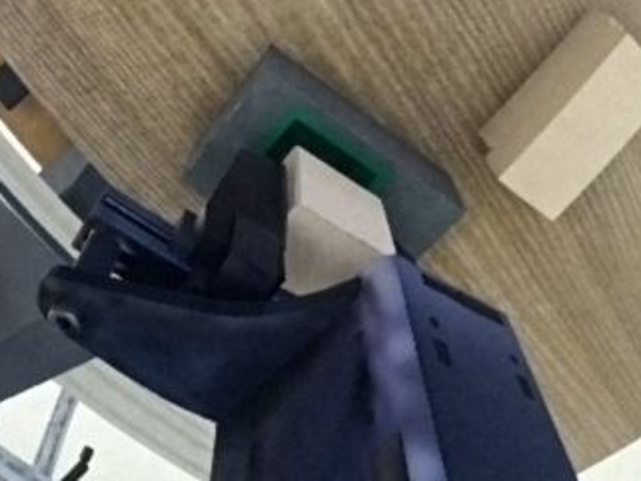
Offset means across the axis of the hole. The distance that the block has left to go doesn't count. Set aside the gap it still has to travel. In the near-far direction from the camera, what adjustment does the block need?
Move it nearer the camera.
